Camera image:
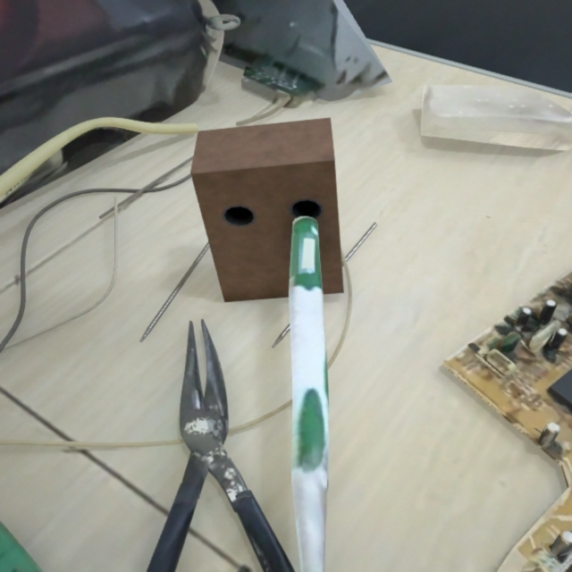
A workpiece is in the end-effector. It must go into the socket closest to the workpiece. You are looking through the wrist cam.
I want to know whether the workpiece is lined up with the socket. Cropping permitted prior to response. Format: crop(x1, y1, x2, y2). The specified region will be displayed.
crop(230, 150, 380, 300)
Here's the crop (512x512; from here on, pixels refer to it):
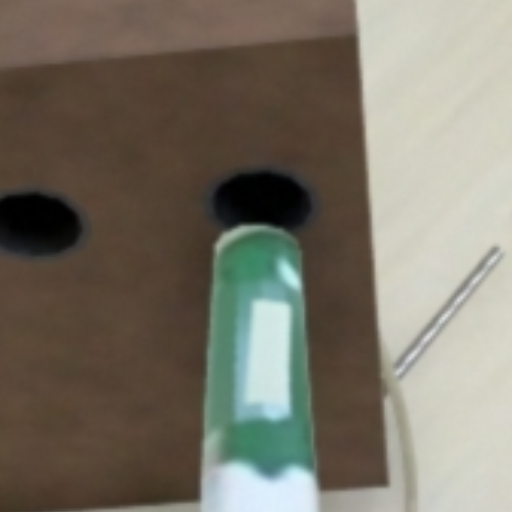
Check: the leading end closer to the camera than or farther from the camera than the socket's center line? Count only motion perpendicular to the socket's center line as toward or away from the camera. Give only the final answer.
farther
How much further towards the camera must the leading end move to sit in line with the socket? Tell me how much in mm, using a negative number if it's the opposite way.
2.1
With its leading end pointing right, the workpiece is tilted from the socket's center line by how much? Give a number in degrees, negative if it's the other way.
1
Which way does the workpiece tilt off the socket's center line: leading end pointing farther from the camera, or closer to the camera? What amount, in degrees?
closer, 7 degrees
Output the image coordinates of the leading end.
(257, 249)
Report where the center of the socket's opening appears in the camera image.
(261, 204)
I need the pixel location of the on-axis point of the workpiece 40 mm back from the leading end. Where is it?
(263, 494)
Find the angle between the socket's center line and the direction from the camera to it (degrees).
38 degrees
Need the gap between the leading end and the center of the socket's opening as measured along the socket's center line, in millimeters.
6.7 mm
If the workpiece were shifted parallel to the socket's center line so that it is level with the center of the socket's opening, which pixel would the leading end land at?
(256, 217)
